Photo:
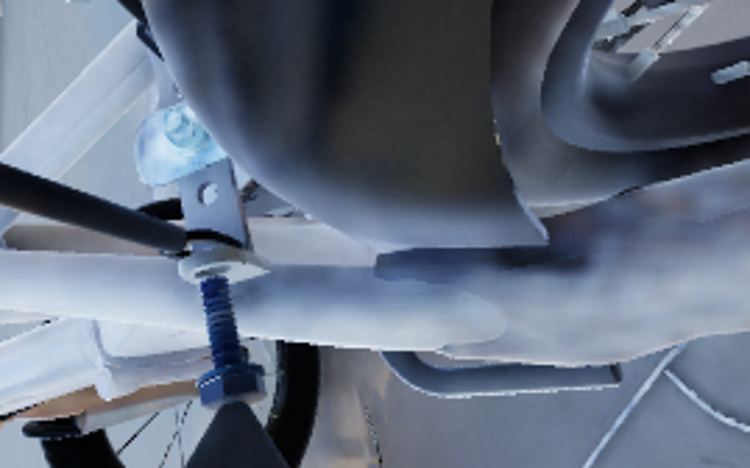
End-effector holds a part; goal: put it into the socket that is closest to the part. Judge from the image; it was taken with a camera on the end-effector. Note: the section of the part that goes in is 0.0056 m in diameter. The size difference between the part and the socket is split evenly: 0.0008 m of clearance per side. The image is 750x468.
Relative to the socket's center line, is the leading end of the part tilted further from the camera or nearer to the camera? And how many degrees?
8° further
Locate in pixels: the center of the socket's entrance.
(212, 271)
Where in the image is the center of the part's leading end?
(213, 282)
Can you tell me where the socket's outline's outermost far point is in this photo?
(213, 276)
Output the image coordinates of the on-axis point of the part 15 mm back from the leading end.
(228, 362)
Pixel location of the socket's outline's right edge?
(231, 267)
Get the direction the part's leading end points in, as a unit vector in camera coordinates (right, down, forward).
[-0.19, -0.83, 0.53]
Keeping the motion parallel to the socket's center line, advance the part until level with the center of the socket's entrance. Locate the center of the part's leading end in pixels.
(211, 271)
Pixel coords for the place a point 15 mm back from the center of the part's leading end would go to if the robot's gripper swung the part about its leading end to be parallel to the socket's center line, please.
(230, 364)
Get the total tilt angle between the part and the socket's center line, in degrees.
8
